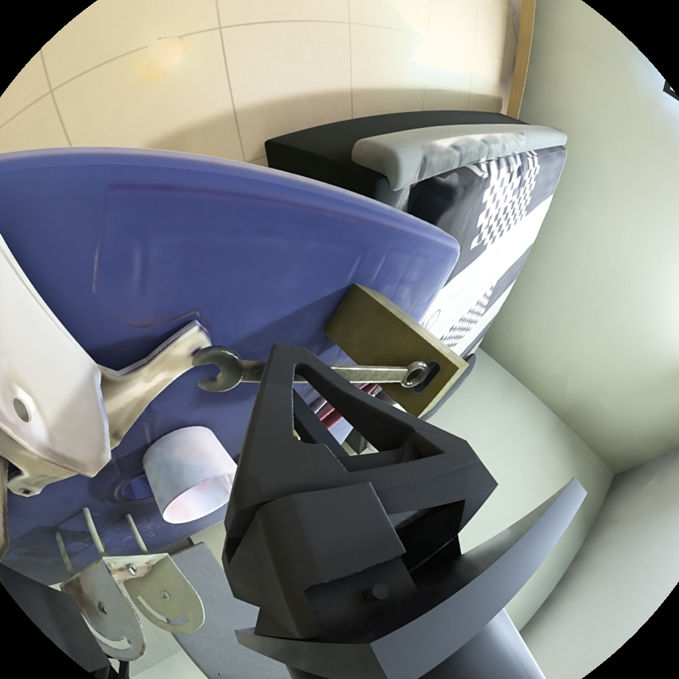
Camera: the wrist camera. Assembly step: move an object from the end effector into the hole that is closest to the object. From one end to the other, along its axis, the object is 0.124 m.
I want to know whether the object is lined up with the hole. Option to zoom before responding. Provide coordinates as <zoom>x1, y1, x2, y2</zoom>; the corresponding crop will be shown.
<zoom>310, 310, 450, 450</zoom>
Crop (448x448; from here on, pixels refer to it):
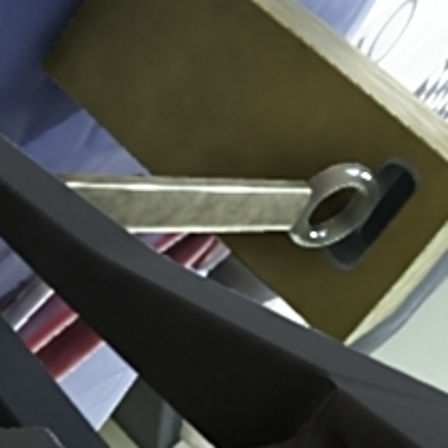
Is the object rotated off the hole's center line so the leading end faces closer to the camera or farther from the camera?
closer
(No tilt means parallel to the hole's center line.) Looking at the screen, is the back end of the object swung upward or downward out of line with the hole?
upward
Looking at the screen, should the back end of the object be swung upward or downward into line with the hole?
downward
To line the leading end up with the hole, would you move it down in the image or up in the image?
down
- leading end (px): (367, 205)
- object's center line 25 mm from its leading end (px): (262, 206)
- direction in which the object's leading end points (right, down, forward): [0.87, 0.07, 0.48]
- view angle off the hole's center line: 17°
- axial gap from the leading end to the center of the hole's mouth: 1.1 mm
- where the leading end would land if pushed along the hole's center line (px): (369, 205)
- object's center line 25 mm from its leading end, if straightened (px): (322, 218)
